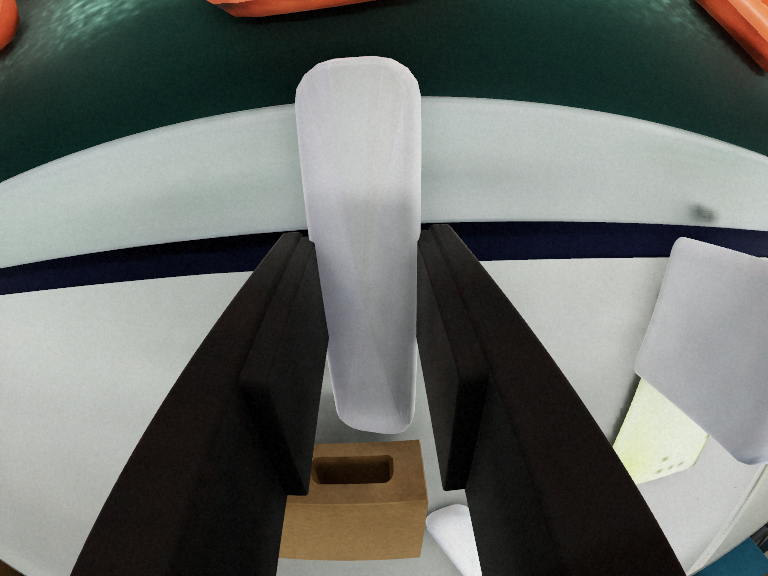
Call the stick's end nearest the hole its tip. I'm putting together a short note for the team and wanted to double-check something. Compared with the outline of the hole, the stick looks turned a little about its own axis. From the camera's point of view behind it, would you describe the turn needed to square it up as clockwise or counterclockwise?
Counterclockwise

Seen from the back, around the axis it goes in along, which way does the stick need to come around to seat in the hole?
Counterclockwise

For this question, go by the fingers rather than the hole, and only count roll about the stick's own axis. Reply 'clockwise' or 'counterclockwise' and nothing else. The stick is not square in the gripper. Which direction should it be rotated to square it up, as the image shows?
counterclockwise

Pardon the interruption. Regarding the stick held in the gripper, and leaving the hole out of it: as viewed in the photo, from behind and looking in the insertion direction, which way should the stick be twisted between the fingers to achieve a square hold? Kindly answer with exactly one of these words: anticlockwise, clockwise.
anticlockwise

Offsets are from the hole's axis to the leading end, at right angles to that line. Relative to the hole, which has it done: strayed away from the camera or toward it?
away

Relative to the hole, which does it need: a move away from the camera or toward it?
toward

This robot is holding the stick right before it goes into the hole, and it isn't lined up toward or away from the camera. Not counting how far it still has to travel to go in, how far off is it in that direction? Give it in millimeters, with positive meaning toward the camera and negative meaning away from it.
-9.4 mm

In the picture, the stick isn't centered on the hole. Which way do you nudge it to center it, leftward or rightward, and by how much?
Leftward, 8.2 mm

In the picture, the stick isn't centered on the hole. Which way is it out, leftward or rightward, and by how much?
Rightward, 8.2 mm
